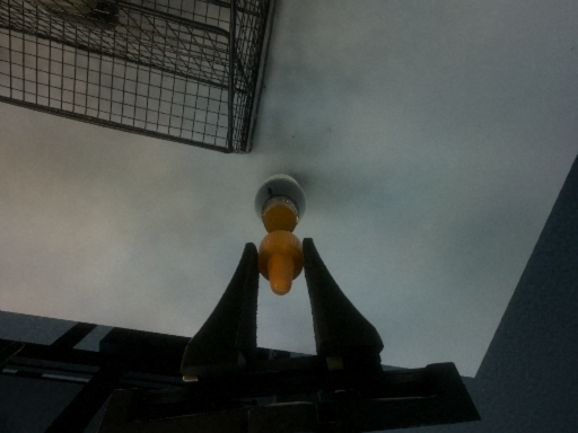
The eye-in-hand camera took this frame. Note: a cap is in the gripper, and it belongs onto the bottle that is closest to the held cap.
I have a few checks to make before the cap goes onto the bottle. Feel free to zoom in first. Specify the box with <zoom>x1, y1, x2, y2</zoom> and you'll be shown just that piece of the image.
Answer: <zoom>200, 170, 360, 330</zoom>
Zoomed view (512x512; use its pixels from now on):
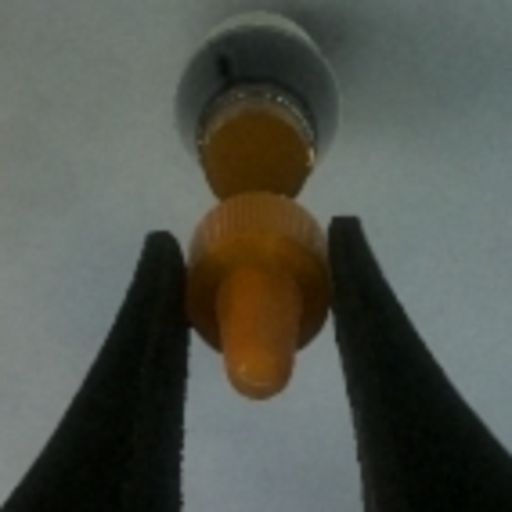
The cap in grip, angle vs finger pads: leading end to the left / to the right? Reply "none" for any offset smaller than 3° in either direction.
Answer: none
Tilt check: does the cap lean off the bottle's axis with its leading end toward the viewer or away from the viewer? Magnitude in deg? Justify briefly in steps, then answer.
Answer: If it were straight, the cap would be seen about 22° from end-on
It's seen about 27° from end-on
Its back end leans 27 - 22 = 5° away from the viewer, so its leading end points toward the viewer
Answer: 5° toward
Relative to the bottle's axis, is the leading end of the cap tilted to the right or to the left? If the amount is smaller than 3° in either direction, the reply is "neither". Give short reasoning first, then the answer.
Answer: Leading end at (258, 256)
30 mm back along its center line: (259, 329)
If it were straight, that would be at (258, 317)
The difference has a component of 1.2 px to the right
At about 5.4 px/mm, that's 1.2 / 5.4 = 0.2 mm
Its back end leans asin(0.2 / 30) = 0° that way
Answer: neither
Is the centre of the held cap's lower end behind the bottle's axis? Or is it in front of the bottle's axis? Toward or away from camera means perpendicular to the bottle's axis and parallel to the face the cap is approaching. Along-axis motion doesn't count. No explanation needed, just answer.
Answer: behind
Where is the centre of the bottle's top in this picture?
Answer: (256, 165)
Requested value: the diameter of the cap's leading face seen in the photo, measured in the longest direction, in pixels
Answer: 140
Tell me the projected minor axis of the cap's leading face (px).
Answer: 126
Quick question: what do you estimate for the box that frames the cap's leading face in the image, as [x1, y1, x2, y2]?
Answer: [187, 190, 328, 317]
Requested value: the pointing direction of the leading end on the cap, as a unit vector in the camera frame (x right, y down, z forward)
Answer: [-0.04, -0.32, 0.95]
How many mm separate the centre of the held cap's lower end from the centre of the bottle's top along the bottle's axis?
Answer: Hard to tell from nearly end-on: roughly 10 to 28 mm. A side view would settle it.
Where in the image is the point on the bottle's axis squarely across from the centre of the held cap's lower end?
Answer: (256, 183)
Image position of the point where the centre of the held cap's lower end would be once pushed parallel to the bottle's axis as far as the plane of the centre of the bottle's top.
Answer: (258, 231)
